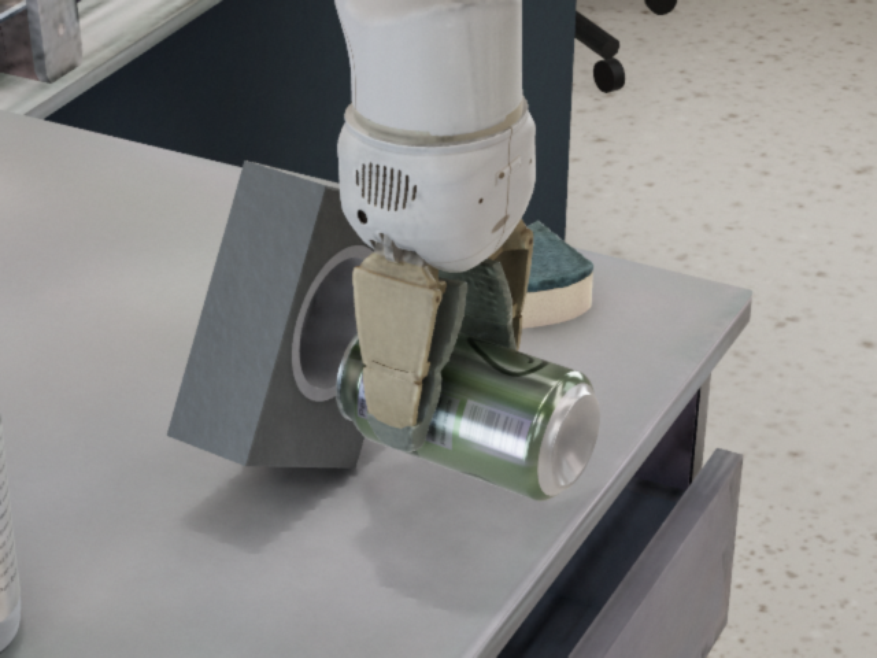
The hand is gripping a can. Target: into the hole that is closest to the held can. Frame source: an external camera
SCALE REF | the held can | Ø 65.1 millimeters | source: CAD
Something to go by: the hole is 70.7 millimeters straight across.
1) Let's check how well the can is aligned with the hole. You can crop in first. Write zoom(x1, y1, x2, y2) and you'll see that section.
zoom(120, 130, 610, 620)
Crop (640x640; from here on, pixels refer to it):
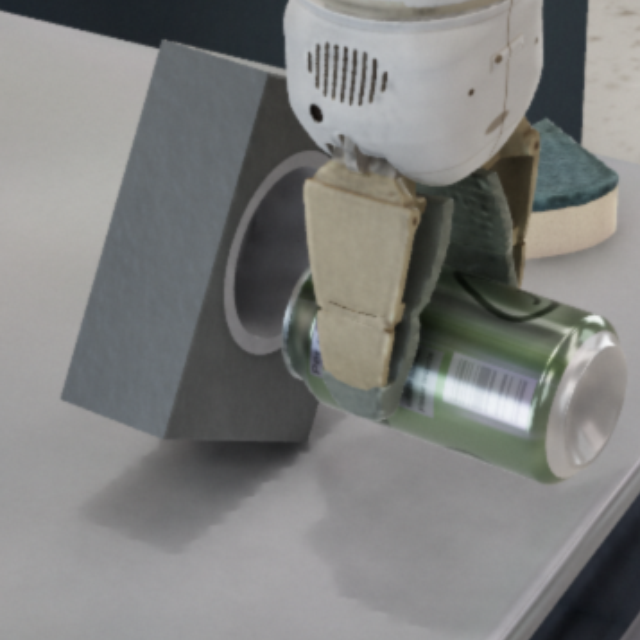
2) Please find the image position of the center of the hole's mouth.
(286, 253)
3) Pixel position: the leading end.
(320, 312)
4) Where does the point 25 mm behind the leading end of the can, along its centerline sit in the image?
(375, 331)
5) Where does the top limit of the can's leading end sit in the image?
(343, 247)
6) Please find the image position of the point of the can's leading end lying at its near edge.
(287, 302)
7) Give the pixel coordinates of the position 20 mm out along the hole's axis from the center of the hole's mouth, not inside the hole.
(328, 267)
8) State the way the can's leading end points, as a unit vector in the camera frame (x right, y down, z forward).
[-0.84, -0.28, 0.46]
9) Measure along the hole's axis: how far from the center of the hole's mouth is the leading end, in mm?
32 mm
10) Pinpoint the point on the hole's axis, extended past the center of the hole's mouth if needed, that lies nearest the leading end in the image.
(354, 276)
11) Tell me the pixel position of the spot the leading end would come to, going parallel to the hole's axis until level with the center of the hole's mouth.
(252, 288)
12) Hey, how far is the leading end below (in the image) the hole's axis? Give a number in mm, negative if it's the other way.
18
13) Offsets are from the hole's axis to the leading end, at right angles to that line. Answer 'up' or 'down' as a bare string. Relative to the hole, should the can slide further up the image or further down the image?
up
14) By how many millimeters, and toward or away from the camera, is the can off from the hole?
16 mm toward the camera.
